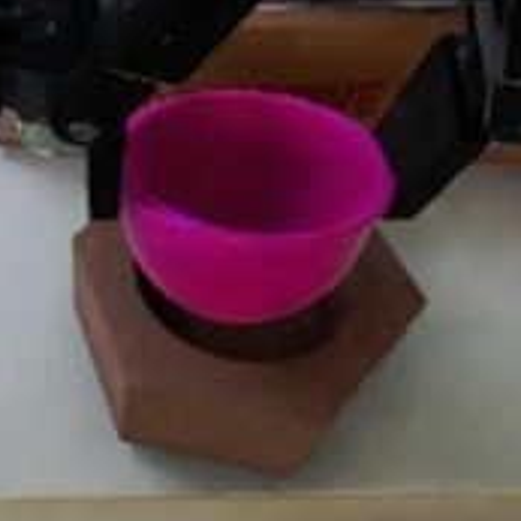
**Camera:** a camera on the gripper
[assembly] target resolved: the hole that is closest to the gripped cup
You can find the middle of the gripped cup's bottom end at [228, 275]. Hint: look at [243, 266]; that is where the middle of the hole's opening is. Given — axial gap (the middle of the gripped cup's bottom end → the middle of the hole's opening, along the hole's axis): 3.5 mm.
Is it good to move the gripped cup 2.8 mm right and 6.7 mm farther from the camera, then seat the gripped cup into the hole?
Not yet. Tilt the gripped cup's rear end 3° right and 12° closer to the camera, pivoting on its bottom. Then make that move, and push it straight in.
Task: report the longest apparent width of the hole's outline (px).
225
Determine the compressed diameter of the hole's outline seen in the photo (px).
173
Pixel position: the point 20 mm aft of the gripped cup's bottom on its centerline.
[241, 210]
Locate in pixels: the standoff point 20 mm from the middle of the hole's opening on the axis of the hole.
[258, 215]
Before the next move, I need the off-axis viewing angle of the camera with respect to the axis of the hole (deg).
38
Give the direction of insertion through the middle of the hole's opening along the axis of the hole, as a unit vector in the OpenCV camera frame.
[0.02, 0.58, 0.82]
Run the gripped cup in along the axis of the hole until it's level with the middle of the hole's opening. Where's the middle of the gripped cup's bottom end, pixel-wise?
[226, 283]
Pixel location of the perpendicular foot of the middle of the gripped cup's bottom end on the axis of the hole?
[245, 258]
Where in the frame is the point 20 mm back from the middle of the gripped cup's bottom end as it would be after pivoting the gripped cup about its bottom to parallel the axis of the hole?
[242, 223]
